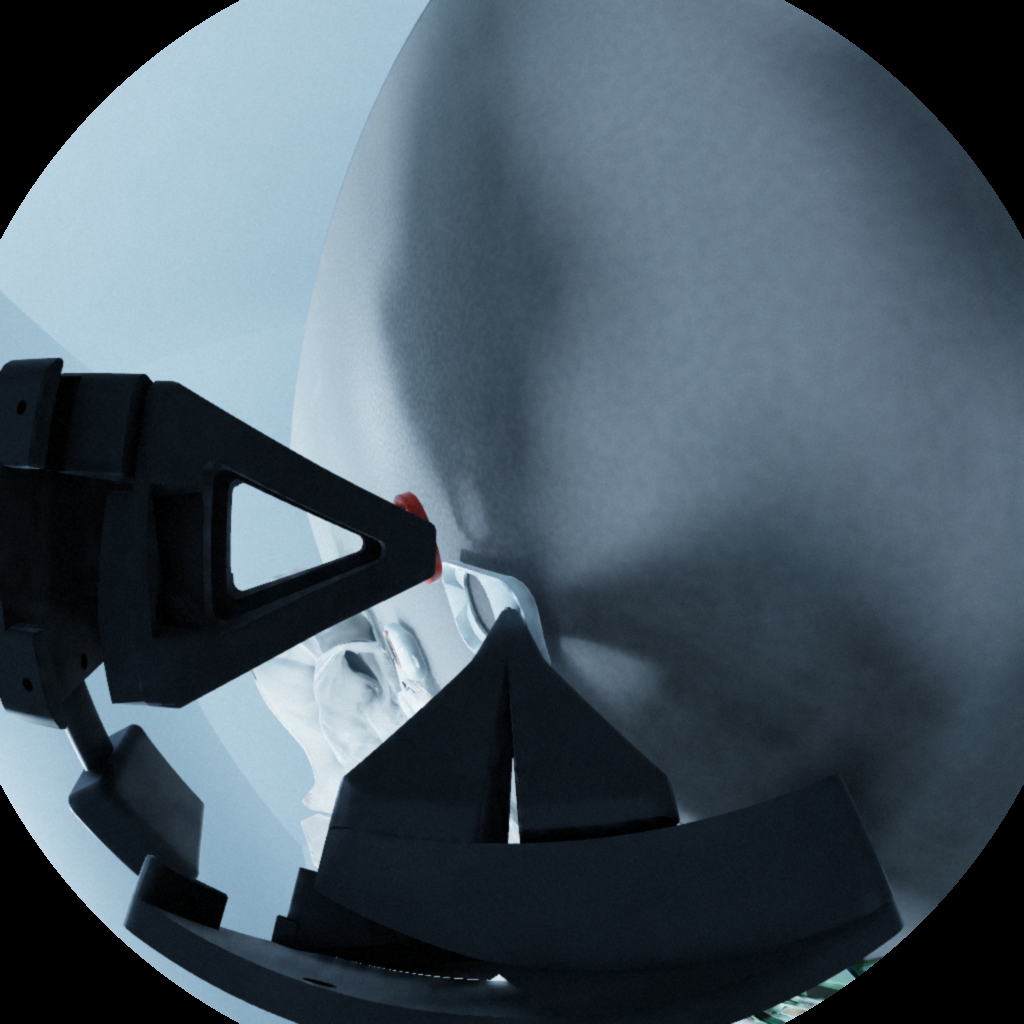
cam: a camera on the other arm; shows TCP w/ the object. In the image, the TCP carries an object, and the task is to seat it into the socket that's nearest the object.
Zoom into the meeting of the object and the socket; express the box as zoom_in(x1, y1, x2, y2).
zoom_in(140, 280, 700, 840)
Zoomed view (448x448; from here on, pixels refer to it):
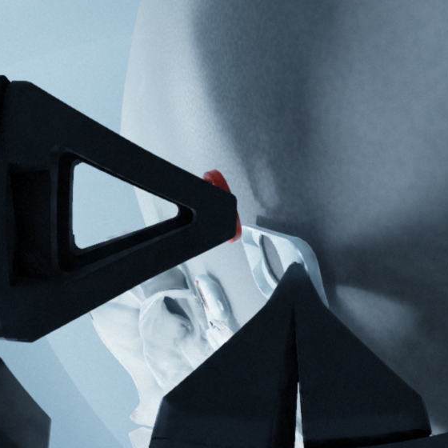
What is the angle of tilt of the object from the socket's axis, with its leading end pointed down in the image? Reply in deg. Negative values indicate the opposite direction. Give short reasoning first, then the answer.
Leading end at [226, 204]
10 mm back along its center line: [201, 214]
If it were straight, that would be at [201, 213]
The difference has a component of 0.6 px down in the image
At about 2.71 px/mm, that's 0.6 / 2.71 = 0.2 mm
Its rear end leans asin(0.2 / 10) = 1° that way, so its leading end points up in the image
Answer: -1
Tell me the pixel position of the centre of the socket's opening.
[275, 273]
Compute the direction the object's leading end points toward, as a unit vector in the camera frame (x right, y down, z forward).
[0.80, -0.31, 0.51]
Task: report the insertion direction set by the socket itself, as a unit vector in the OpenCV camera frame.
[0.81, -0.29, 0.51]
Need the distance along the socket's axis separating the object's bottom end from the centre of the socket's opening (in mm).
8.9 mm
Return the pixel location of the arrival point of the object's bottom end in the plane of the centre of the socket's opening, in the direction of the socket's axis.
[246, 197]
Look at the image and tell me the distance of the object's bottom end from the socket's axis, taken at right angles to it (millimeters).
31.7 mm
